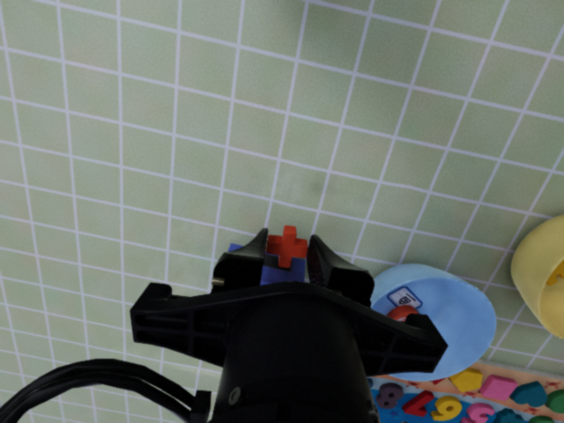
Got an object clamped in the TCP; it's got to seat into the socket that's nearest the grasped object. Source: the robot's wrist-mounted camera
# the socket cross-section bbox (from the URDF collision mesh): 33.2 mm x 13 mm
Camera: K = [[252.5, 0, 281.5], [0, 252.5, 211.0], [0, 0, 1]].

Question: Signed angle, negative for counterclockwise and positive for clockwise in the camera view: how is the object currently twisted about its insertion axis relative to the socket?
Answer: -3.5°
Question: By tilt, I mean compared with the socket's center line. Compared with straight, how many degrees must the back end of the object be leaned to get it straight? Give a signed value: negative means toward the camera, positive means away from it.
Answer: -9.0°
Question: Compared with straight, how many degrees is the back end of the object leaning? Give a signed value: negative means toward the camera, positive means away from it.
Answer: +9.0°
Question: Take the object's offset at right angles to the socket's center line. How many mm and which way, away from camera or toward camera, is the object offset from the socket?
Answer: 5.9 mm toward the camera.
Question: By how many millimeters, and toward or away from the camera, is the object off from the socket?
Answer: 5.9 mm toward the camera.
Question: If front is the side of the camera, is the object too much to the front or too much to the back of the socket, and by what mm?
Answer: Too much to the front, 5.9 mm.
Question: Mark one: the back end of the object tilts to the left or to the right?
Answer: left
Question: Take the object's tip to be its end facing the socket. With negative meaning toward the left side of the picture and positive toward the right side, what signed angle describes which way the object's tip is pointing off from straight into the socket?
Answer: +4.8°
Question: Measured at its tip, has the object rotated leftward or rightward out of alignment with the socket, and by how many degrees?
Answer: Rightward, 4.8°
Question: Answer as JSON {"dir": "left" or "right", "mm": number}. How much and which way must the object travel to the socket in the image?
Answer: {"dir": "left", "mm": 10.4}
